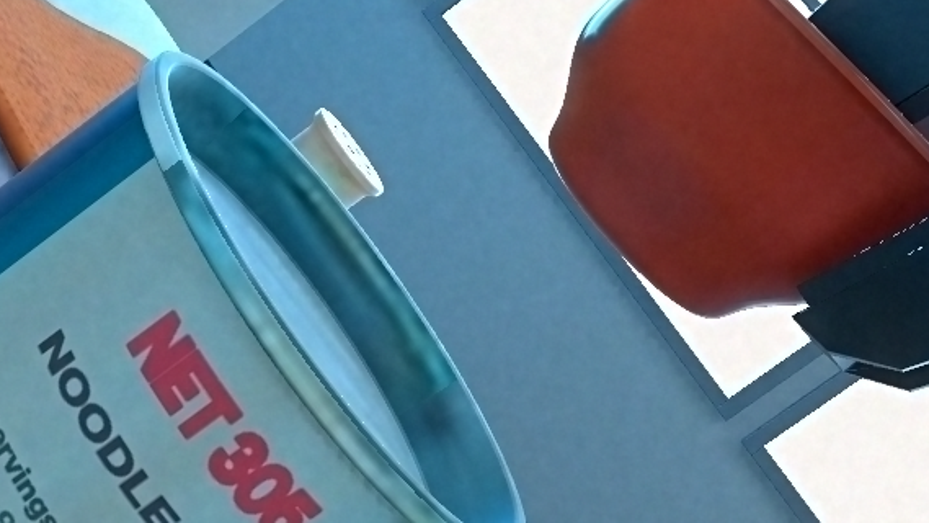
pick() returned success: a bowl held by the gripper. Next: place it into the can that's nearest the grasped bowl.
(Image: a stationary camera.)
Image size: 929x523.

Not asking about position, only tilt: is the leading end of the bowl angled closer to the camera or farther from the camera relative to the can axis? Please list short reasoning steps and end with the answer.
If it were straight, the bowl would be seen about 89° from end-on
It's seen about 81° from end-on
Its rear end leans 89 - 81 = 8° closer to the camera, so its leading end points farther from the camera
So: Farther
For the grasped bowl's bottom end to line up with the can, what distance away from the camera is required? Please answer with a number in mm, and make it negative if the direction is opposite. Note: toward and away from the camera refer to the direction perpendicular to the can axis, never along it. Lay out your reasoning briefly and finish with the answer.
Leading end at (622, 233), can at (347, 288)
Gap along the axis ≈ 26.5 mm
Pushed straight in, it lands at (445, 360)
Its miss has a component of 37.7 px farther from the camera
Scale that way ≈ 1.57 px/mm
Offset = 37.7 / 1.57 = 24.0 mm
So: -24.0
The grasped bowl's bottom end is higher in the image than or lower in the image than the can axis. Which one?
Lower
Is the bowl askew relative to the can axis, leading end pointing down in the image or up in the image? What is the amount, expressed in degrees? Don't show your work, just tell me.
Down, 6 deg
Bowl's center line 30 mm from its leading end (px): (815, 62)
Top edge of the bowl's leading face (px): (540, 144)
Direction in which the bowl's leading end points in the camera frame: [-0.70, 0.69, 0.21]
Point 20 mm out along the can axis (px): (498, 177)
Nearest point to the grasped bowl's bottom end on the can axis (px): (549, 140)
